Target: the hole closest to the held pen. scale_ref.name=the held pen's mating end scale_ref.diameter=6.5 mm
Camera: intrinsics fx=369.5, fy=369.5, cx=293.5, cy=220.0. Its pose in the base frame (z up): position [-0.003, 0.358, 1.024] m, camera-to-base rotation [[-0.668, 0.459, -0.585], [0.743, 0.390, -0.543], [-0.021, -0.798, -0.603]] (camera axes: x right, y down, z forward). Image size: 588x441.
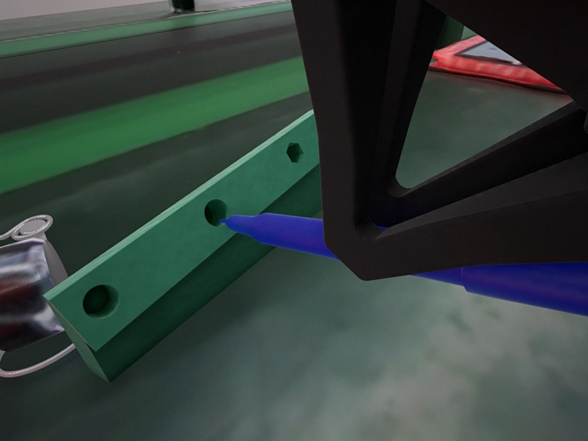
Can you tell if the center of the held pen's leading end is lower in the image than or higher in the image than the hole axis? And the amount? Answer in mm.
Lower, 3.2 mm
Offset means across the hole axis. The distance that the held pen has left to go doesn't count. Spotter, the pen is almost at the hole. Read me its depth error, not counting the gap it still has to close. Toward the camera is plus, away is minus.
+1.3 mm
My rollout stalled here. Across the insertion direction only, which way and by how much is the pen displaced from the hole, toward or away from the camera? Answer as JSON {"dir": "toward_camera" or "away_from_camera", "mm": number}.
{"dir": "toward_camera", "mm": 1.3}
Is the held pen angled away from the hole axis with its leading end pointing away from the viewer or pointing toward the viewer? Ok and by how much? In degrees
Toward, 5°
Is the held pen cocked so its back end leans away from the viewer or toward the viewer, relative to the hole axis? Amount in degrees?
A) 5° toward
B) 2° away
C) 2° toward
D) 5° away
D
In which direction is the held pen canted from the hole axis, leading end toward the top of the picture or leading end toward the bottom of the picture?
Up
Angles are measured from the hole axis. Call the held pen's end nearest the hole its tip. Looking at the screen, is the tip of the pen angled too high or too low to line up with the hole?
Too high
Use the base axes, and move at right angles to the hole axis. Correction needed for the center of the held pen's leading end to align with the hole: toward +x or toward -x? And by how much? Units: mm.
-x, 2.2 mm
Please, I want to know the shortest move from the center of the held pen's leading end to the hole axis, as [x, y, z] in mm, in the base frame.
[-2.2, -1.4, 2.3]
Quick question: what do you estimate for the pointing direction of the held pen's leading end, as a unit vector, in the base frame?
[0.02, -0.94, -0.33]
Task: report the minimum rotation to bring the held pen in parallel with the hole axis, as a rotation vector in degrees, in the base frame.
[12, 1, -1]
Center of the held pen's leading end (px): (220, 220)
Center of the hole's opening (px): (217, 212)
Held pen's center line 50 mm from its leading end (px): (317, 236)
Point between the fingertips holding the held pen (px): (356, 242)
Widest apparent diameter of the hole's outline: 28 px
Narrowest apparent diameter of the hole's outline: 25 px
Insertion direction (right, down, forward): [-0.62, 0.09, 0.78]
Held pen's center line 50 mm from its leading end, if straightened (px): (303, 205)
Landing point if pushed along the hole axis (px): (215, 221)
